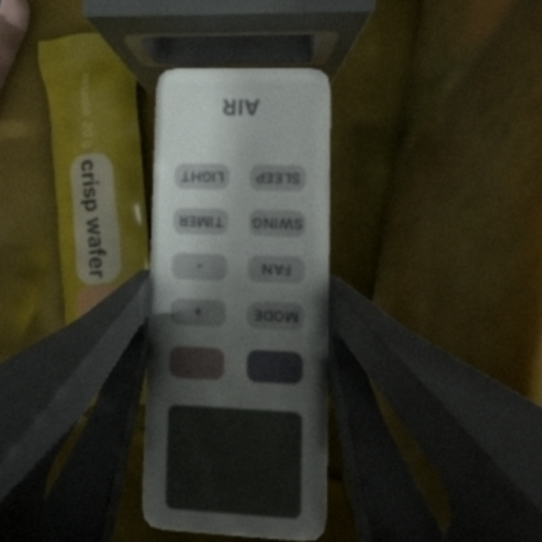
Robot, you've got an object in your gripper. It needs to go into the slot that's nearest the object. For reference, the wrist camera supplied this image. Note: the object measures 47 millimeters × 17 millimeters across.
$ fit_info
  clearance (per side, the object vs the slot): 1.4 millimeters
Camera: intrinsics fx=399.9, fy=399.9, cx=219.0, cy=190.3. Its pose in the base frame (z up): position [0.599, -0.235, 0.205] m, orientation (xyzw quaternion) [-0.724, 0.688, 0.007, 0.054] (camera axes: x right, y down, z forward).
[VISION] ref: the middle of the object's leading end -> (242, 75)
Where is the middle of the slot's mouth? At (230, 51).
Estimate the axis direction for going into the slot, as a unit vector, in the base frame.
[1.00, 0.03, 0.00]
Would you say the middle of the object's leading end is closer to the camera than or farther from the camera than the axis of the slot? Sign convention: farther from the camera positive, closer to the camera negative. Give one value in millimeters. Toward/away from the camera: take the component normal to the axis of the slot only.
-2.8
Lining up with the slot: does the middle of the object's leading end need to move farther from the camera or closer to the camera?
farther
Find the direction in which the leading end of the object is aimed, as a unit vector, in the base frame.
[1.00, 0.03, 0.01]
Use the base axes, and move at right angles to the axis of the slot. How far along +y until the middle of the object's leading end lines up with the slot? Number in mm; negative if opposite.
+3.8
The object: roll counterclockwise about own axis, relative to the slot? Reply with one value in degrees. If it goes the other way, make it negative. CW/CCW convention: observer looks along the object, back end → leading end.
-1
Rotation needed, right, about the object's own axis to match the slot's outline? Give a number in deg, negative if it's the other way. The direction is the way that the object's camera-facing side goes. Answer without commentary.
-1
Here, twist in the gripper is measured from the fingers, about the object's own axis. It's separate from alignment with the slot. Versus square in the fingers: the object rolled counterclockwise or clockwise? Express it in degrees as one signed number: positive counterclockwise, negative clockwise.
+3
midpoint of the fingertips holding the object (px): (237, 290)
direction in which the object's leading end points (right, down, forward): [0.02, -1.00, 0.06]
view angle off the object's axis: 71 degrees
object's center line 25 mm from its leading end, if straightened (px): (241, 162)
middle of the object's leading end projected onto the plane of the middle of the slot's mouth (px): (243, 47)
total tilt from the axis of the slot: 1 degree
